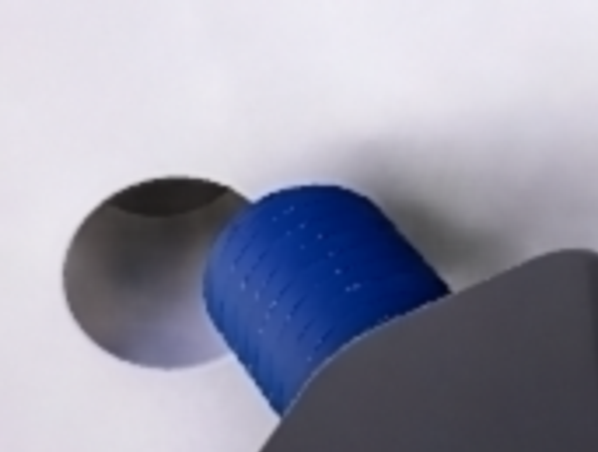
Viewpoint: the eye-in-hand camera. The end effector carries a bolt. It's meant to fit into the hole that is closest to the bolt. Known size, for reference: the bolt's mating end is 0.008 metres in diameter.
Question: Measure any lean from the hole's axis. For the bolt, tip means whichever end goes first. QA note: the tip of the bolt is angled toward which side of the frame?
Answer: Left
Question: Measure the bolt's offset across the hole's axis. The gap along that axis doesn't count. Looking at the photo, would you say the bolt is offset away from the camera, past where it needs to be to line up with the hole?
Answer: No
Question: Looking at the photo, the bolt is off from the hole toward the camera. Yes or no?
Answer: Yes
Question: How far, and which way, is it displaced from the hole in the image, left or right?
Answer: 4.9 mm right
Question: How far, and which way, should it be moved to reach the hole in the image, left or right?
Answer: 4.9 mm left
